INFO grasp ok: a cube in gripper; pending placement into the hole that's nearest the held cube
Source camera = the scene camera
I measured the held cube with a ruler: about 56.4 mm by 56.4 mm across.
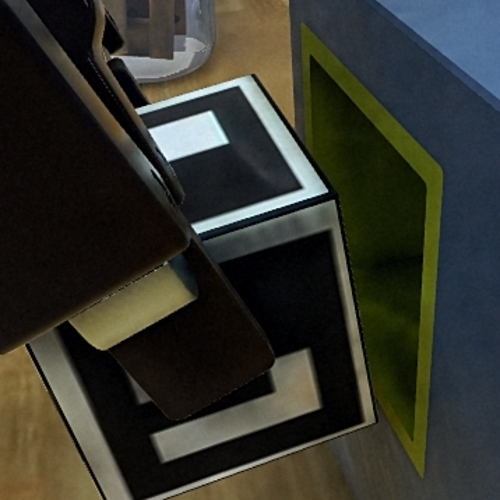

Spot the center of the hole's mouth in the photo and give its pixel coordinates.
[359, 241]
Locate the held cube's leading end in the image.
[316, 242]
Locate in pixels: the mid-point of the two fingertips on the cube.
[201, 297]
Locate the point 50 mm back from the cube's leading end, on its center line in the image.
[84, 318]
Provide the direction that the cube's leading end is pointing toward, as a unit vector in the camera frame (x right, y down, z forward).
[0.94, -0.31, 0.14]
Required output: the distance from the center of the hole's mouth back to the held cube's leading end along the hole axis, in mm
7 mm
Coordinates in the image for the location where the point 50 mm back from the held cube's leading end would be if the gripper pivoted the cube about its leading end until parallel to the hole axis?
[75, 294]
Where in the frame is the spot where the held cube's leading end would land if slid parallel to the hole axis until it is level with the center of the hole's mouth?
[346, 235]
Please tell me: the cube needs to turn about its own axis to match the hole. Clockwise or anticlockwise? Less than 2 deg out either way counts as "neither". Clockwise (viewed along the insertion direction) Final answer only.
neither
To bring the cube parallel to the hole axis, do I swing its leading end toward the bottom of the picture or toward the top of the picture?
down
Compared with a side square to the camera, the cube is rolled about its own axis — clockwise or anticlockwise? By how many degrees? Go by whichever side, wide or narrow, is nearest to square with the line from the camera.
clockwise, 35 deg
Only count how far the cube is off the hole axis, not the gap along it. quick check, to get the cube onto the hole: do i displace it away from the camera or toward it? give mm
toward the camera, 8 mm
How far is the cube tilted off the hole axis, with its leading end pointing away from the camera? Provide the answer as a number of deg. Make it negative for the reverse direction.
-5
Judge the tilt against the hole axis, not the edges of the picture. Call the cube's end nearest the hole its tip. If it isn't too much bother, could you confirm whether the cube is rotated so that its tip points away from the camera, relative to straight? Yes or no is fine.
No
